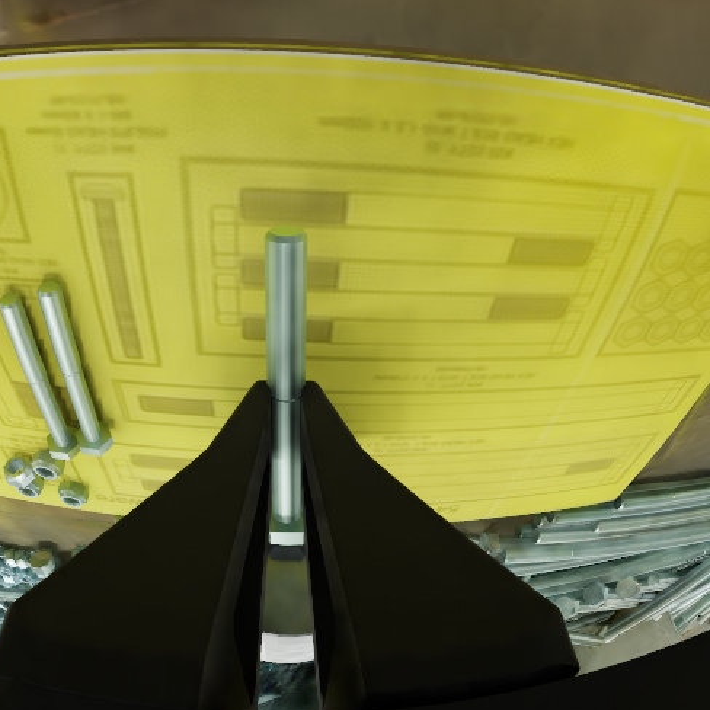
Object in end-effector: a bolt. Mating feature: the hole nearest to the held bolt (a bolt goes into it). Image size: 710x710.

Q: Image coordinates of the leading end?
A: [287, 526]

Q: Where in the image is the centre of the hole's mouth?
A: [286, 538]

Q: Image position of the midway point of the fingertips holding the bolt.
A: [286, 402]

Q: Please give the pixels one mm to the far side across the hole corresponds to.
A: 3.2

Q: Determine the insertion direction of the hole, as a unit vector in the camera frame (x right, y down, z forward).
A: [-0.05, 0.81, 0.58]

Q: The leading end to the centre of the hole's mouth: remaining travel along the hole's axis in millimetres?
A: 20.0 mm

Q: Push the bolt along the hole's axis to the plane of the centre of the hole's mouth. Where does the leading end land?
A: [286, 555]

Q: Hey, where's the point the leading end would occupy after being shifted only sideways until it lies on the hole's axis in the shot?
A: [287, 507]

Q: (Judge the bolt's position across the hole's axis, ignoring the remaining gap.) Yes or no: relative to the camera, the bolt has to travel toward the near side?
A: No

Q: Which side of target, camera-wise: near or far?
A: Near.

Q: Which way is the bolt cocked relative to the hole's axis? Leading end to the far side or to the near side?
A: near side

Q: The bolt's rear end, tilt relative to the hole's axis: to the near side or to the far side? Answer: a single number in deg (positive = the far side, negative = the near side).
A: 16
